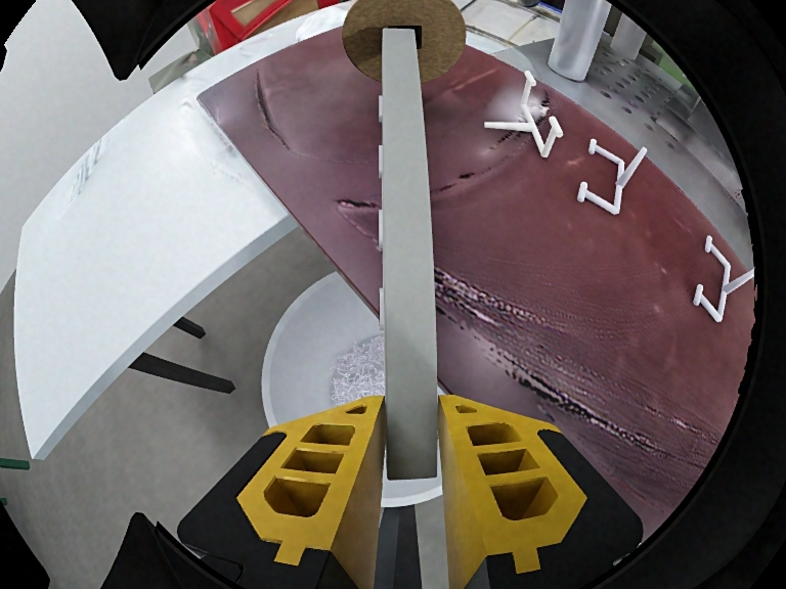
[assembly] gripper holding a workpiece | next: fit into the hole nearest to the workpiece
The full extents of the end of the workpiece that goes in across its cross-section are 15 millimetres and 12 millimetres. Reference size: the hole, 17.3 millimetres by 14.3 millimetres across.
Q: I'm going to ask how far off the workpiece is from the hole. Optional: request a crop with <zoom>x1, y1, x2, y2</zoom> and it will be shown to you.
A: <zoom>340, 0, 450, 110</zoom>
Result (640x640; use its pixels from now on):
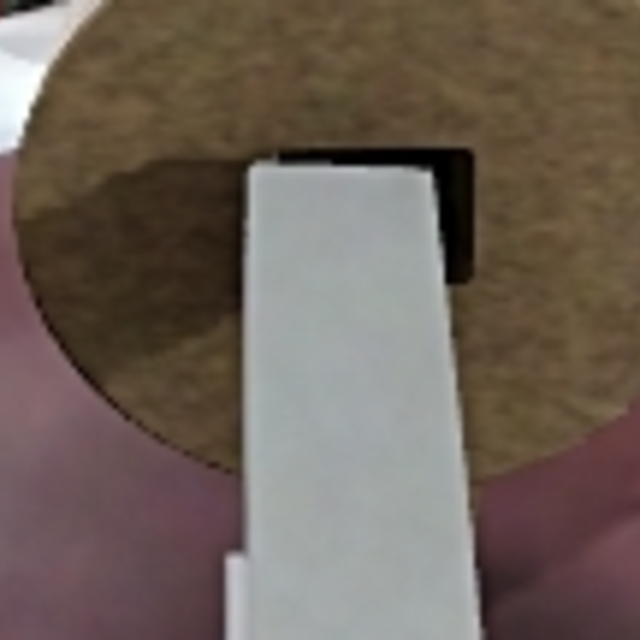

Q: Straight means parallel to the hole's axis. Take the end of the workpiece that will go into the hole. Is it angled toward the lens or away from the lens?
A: Toward the lens

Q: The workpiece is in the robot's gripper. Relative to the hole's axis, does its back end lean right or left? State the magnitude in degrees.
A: 1 deg left

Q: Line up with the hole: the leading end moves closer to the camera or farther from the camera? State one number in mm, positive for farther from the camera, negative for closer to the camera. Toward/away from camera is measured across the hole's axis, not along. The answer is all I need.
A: 3.6

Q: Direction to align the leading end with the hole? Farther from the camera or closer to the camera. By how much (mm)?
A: 3.6 mm farther

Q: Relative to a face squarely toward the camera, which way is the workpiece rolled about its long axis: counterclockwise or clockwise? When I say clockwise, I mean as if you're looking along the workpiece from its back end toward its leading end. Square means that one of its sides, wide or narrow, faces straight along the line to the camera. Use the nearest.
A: Clockwise

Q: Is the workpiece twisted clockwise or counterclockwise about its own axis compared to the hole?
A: Clockwise
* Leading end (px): (336, 216)
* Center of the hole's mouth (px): (375, 217)
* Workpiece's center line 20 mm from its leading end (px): (343, 351)
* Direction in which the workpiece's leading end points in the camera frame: [-0.02, -0.99, 0.16]
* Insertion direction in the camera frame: [-0.01, -0.93, 0.38]
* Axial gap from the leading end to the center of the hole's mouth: 8.0 mm
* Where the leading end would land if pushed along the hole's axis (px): (334, 186)
